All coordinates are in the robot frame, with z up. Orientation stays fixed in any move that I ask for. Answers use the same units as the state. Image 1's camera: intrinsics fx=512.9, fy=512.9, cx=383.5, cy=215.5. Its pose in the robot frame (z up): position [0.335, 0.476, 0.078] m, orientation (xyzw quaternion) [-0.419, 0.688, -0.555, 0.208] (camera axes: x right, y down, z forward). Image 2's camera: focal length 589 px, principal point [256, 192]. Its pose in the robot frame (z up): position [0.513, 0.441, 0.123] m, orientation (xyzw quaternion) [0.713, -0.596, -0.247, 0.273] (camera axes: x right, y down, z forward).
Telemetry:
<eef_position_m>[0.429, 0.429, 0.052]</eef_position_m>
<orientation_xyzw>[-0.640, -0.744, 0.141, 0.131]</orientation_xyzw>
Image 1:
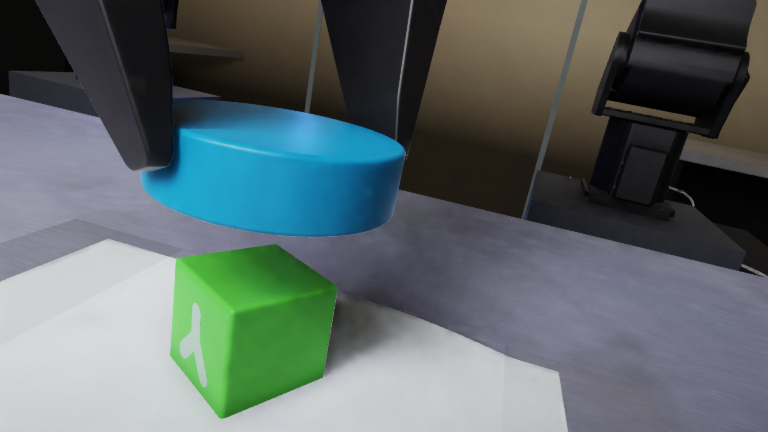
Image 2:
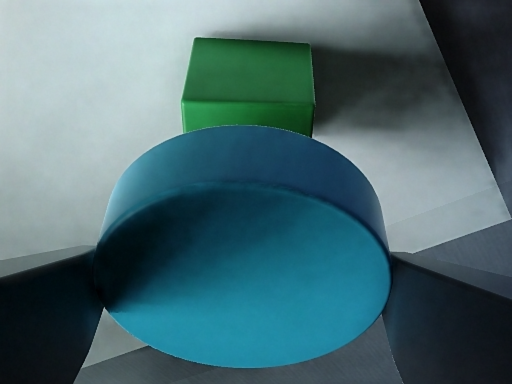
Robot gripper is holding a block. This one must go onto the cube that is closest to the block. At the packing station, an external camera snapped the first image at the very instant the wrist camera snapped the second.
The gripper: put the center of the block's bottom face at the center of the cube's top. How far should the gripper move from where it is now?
[0.002, 0.001, -0.020]

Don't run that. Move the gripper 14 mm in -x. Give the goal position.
[0.415, 0.429, 0.052]
